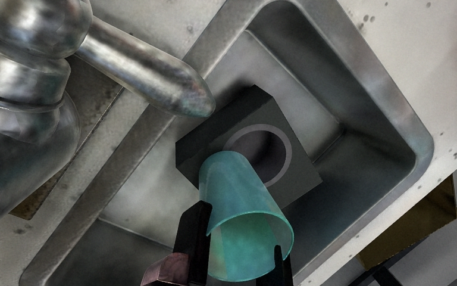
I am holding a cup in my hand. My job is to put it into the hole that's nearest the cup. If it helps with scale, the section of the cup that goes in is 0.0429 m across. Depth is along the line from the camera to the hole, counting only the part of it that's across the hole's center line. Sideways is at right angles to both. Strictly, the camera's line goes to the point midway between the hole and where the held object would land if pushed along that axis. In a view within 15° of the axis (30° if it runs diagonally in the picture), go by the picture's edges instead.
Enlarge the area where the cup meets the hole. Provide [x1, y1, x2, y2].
[110, 76, 320, 286]
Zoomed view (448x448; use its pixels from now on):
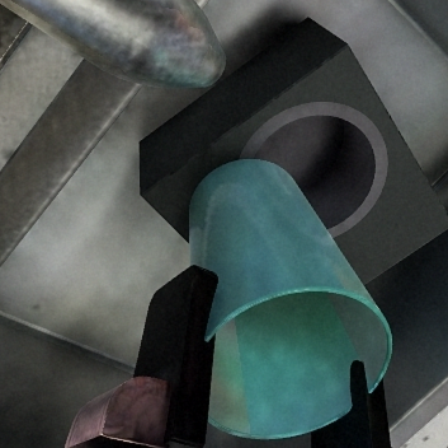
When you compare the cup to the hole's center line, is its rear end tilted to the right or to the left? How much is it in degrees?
1° left
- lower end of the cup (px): [245, 207]
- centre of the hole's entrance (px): [312, 178]
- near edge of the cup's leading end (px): [221, 163]
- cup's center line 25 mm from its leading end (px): [260, 254]
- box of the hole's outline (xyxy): [247, 115, 375, 234]
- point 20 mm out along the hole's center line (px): [333, 209]
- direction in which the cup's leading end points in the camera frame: [-0.19, -0.44, 0.88]
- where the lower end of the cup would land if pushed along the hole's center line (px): [244, 206]
